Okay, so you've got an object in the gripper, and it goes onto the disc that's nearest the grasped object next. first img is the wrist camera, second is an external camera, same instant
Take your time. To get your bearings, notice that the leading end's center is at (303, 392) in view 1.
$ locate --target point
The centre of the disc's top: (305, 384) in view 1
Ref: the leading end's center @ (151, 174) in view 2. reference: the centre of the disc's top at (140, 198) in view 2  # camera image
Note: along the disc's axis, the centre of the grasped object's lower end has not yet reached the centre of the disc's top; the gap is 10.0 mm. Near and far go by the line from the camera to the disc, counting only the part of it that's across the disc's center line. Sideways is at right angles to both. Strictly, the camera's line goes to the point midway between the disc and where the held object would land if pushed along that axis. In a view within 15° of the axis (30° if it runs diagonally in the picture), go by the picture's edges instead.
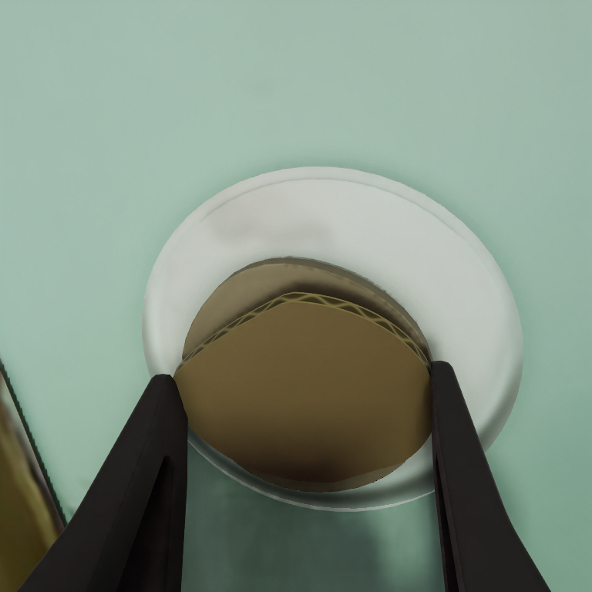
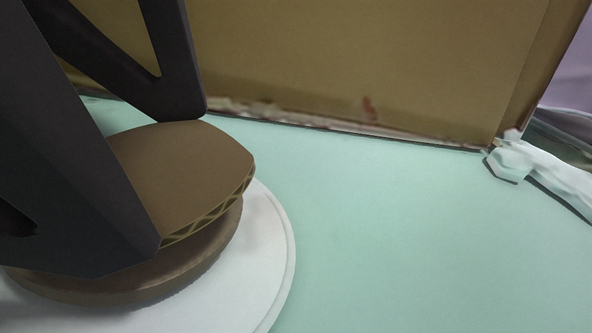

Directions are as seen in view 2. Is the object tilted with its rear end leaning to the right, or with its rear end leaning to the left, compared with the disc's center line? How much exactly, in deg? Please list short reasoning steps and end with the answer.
Leading end at (151, 174)
10 mm back along its center line: (135, 140)
If it were straight, that would be at (150, 140)
The difference has a component of 15.8 px to the left
At about 4.93 px/mm, that's 15.8 / 4.93 = 3.2 mm
Its rear end leans asin(3.2 / 10) = 19° that way, so its leading end points to the right
Answer: Left, 19 degrees
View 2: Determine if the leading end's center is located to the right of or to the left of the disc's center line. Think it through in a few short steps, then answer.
Leading end at (151, 174), disc at (140, 198)
Gap along the axis ≈ 10.0 mm
Pushed straight on, it lands at (151, 204)
Its miss has a component of 10.5 px to the right
Scale that way ≈ 4.2 px/mm
Offset = 10.5 / 4.2 = 2.5 mm
Answer: Right
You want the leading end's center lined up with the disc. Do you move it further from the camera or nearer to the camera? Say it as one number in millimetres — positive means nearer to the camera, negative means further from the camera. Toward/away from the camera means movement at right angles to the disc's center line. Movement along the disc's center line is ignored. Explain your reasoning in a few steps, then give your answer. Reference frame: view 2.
View 2: leading end at (151, 174), disc at (140, 198)
View 1: leading end at (303, 392), disc at (305, 384)
Let g be the gap along the axis, d the offset away from view 2's camera, and s the offset to the right in view 2
s ≈ 2.5 mm
In view 2 it looks 5.7 mm out along the axis: 0.74 g + 0.67 d - 0.01 s = 5.7
In view 1 it looks 0.2 mm across the axis (right is positive): -0.74 d - 0.67 s = 0.2
Solving: g = 10.0 mm, d = -2.5 mm
Answer: -2.5
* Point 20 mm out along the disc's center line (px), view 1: (288, 432)
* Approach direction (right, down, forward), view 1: [0.18, -0.34, 0.92]
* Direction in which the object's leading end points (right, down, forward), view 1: [0.14, -0.64, 0.75]
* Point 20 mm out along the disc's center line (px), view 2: (138, 134)
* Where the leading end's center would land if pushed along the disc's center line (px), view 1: (311, 370)
